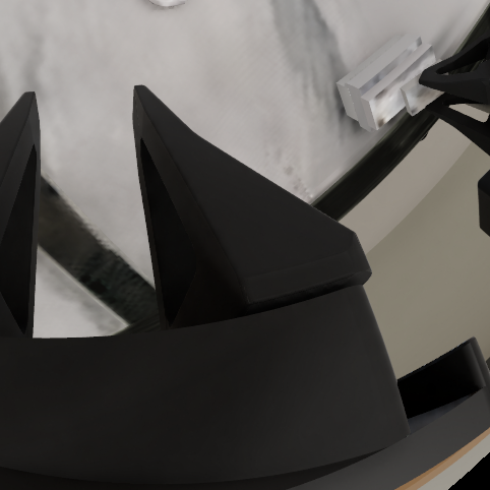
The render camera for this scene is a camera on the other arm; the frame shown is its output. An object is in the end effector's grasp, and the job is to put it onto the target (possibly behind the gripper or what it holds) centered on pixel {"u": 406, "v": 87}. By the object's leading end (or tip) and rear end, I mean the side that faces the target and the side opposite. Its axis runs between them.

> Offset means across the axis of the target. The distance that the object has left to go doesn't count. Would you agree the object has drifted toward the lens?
No

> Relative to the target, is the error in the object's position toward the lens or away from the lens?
Away from the lens

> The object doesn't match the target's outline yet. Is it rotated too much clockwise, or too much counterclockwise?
It's rotated too much counterclockwise.

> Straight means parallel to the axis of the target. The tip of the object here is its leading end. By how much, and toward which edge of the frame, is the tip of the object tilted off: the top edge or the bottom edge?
10° toward the top edge

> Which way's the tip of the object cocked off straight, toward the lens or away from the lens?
Away

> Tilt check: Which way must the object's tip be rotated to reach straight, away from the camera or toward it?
The tip must be rotated 10° toward the camera.

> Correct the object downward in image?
Yes

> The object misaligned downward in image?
No

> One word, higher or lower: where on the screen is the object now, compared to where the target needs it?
higher
